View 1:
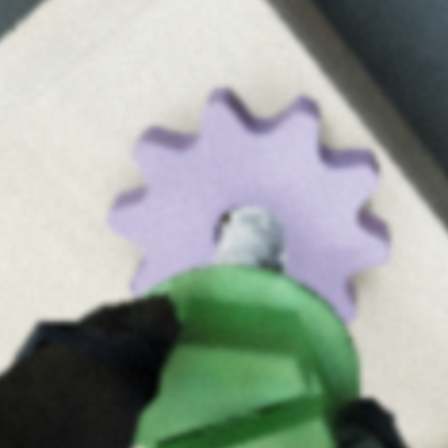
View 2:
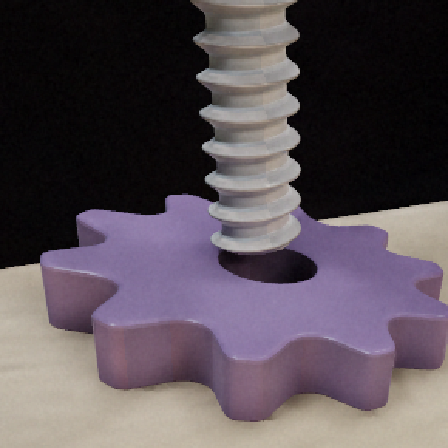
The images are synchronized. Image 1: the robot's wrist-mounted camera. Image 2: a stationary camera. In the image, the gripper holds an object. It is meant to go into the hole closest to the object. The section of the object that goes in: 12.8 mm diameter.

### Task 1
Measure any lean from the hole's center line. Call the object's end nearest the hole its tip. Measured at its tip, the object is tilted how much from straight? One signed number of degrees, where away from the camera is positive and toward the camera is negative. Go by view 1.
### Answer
+4°

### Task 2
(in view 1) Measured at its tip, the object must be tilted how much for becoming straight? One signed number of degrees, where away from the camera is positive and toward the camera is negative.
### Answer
-4°

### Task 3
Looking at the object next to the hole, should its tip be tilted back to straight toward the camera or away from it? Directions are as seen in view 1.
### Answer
Its tip should be tilted back toward the camera.

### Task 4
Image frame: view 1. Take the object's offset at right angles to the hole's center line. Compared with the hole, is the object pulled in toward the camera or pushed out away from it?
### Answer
Pulled in

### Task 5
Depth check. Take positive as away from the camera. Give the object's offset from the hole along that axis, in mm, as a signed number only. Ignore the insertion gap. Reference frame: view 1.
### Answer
-2

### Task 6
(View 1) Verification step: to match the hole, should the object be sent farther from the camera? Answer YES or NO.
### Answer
YES
